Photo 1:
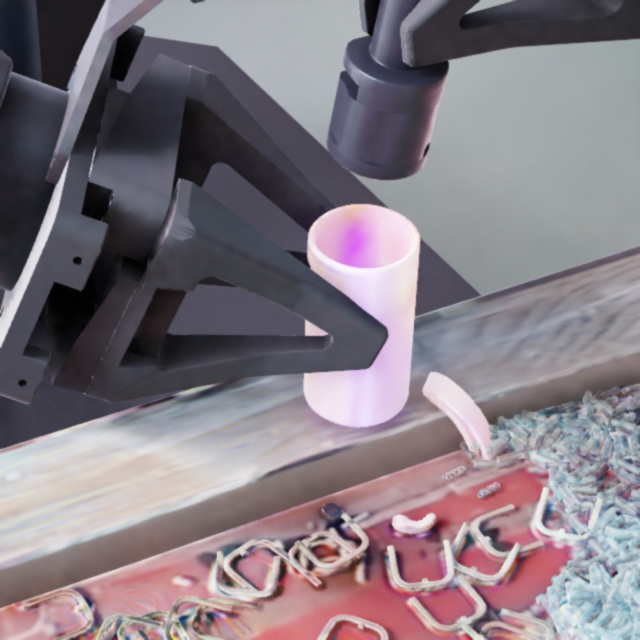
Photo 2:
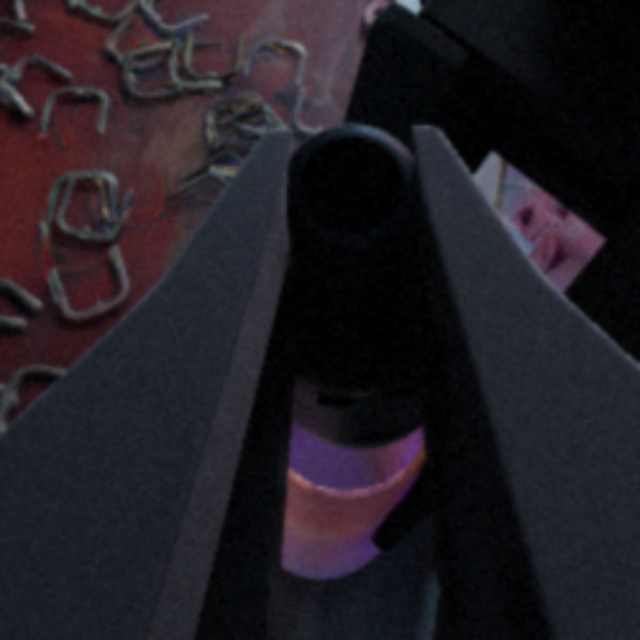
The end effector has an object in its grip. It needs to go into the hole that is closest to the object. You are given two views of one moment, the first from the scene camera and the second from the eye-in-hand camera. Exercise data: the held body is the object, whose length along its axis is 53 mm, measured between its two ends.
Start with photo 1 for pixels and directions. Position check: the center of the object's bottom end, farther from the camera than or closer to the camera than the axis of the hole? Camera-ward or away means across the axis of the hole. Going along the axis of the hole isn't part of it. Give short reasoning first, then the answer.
Photo 1: bottom at (376, 150), hole at (364, 236)
Photo 2: bottom at (359, 346), hole at (346, 398)
Let g be the gap along the axis, d the offset away from photo 1's camera, and s the offset to the right in photo 1
s ≈ 2.0 mm
In photo 1 it looks 23.2 mm out along the axis: 0.8 g + 0.61 d = 23.2
In photo 2 it looks 0.1 mm across the axis (right is positive): 0.87 d - 0.49 s = 0.1
Solving: g = 28.1 mm, d = 1.2 mm
=> Farther
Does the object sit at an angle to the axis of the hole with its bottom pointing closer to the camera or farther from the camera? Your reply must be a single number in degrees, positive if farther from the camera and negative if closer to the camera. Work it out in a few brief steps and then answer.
Bottom at (376, 150)
30 mm back along its center line: (396, 58)
If it were straight, that would be at (381, 55)
The difference has a component of 1.8 px closer to the camera
At about 2.06 px/mm, that's 1.8 / 2.06 = 0.9 mm
Its top leans asin(0.9 / 30) = 2° that way, so its bottom points farther from the camera
=> 2
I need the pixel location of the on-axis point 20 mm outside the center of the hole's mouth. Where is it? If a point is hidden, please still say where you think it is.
(367, 178)
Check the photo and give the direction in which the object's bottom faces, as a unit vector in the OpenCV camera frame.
[-0.16, 0.73, 0.66]
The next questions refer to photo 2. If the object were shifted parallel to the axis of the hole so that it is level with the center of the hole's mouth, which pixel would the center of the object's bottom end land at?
(343, 412)
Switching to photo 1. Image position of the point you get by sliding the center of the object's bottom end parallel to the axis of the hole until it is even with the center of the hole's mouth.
(371, 234)
